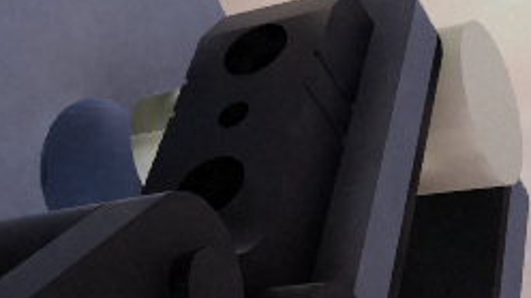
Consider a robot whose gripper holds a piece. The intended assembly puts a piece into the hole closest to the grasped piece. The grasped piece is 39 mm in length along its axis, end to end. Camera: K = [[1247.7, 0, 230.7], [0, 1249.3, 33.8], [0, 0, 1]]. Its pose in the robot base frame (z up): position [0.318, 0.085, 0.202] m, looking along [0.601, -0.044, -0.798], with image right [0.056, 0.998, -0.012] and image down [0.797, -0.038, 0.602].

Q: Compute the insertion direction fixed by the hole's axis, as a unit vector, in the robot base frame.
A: [0.38, -0.75, -0.55]
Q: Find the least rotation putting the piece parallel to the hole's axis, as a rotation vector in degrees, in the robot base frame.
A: [17, 6, 3]
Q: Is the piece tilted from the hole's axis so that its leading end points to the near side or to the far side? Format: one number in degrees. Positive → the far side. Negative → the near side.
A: -13
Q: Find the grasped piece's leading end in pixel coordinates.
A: (167, 157)
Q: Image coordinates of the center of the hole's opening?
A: (103, 178)
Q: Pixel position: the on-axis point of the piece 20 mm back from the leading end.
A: (323, 131)
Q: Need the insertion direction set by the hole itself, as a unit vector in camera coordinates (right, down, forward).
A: [-0.72, 0.00, 0.70]
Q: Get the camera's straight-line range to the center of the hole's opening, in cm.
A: 15.2 cm
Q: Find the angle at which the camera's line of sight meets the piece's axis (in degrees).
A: 58
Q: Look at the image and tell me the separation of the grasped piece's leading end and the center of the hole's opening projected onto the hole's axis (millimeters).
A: 11.0
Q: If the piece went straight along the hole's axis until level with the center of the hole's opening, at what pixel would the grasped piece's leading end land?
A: (105, 151)
